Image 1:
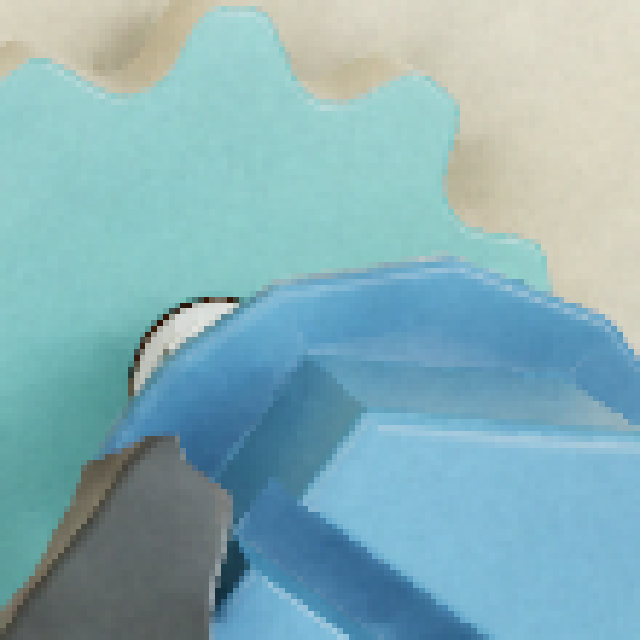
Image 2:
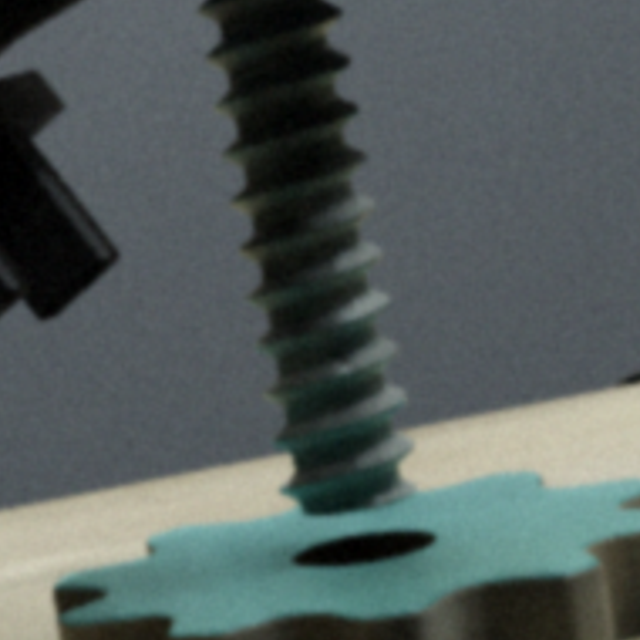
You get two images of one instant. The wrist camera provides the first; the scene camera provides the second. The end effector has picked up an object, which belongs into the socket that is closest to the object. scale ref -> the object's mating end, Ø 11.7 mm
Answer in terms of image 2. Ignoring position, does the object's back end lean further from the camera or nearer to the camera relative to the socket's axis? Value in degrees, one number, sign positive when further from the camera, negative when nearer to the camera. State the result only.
4
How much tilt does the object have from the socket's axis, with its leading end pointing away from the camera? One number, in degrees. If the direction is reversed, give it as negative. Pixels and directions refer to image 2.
-4
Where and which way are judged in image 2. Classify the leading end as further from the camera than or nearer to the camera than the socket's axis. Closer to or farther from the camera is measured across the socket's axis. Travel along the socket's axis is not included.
further
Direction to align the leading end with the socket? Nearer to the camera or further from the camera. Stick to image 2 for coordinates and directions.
nearer
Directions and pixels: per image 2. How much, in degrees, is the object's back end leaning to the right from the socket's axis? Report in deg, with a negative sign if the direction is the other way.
-1
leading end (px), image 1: (210, 372)
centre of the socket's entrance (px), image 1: (211, 378)
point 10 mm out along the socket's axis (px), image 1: (248, 422)
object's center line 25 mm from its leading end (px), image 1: (297, 469)
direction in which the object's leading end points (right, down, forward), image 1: [-0.20, -0.07, 0.98]
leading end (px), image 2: (355, 506)
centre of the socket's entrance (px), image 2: (364, 548)
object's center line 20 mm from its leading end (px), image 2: (315, 268)
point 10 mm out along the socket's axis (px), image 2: (345, 430)
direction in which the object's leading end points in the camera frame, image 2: [0.17, 0.98, 0.09]
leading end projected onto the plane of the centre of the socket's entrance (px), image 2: (361, 544)
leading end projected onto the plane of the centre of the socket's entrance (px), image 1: (198, 359)
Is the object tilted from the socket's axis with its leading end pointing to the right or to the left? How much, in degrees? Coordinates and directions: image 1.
right, 3°
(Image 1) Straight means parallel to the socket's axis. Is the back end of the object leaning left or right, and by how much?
Left, 3°
